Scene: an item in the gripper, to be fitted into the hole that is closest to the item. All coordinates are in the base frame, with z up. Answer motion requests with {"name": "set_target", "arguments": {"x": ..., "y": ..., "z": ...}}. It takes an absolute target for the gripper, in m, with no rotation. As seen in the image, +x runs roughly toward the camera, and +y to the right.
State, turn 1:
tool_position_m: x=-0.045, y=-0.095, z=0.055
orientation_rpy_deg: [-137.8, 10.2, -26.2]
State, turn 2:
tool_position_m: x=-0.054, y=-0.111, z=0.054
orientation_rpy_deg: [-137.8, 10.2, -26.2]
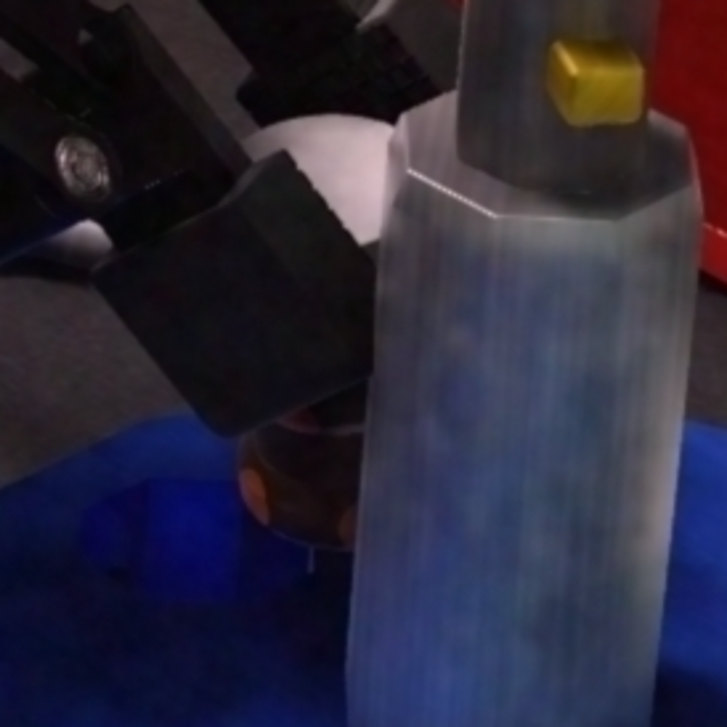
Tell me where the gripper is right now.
x=-0.054, y=-0.111, z=0.054
